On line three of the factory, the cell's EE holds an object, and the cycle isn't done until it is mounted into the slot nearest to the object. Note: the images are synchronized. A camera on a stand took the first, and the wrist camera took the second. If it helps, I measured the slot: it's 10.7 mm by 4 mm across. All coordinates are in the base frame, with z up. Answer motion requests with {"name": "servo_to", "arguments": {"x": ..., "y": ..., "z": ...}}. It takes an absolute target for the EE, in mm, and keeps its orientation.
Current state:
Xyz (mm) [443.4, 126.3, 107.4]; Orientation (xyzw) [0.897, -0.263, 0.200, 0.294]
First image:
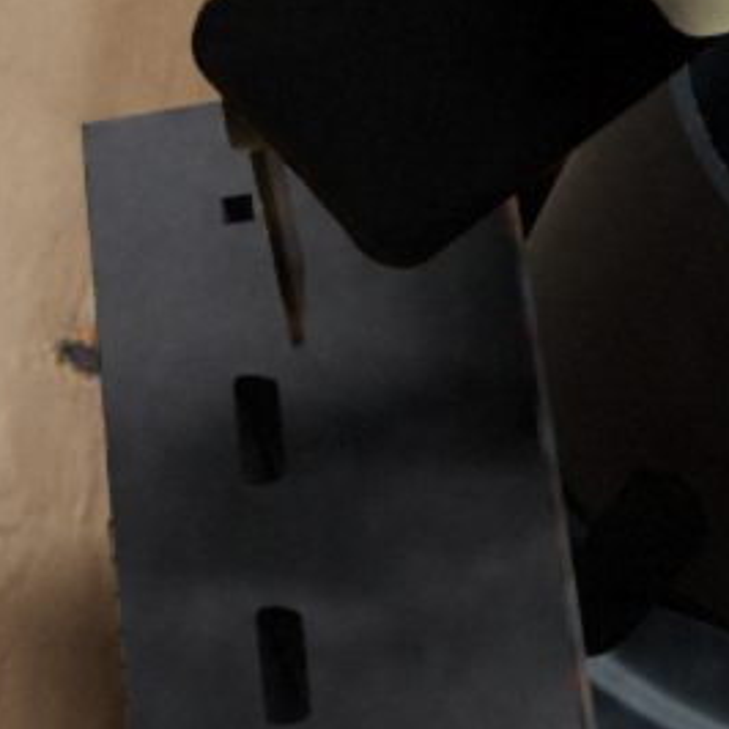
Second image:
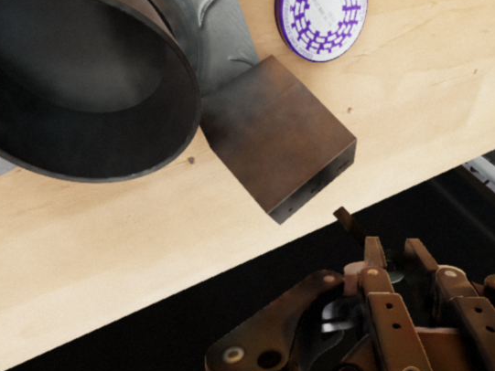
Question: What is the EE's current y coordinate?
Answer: 126.3 mm
